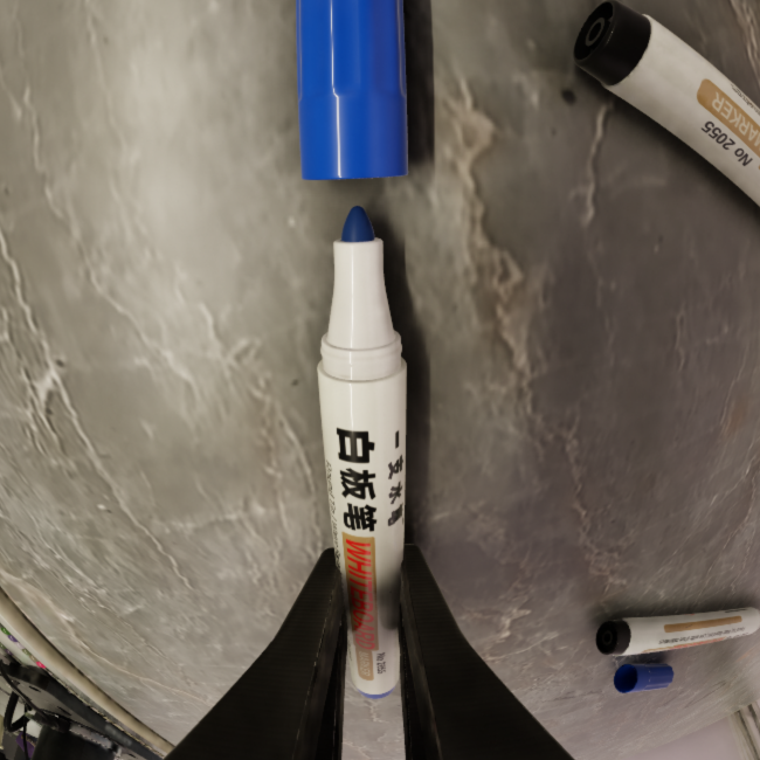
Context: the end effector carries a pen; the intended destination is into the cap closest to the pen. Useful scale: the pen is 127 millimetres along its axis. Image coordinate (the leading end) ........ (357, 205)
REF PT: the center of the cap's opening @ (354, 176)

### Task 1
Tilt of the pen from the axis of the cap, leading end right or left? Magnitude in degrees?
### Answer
1 degree right

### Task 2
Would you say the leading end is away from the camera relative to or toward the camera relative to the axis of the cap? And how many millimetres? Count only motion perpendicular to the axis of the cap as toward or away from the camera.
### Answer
Unclear from this view: somewhere between 8 mm toward and 7 mm away. I'd look again from closer, or from another side.

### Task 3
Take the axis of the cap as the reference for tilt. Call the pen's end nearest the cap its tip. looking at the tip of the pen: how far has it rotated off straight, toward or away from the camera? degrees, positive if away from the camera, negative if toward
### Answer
+4°

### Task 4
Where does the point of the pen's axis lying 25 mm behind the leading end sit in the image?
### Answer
(362, 371)

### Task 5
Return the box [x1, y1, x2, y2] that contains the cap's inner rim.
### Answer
[309, 173, 400, 179]

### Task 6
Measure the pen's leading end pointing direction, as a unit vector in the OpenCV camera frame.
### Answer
[-0.01, -0.91, -0.41]

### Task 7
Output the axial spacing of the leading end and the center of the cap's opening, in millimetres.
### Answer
4

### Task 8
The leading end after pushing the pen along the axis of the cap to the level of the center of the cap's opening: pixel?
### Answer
(356, 175)

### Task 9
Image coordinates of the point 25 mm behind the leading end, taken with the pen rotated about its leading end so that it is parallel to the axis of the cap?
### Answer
(364, 366)
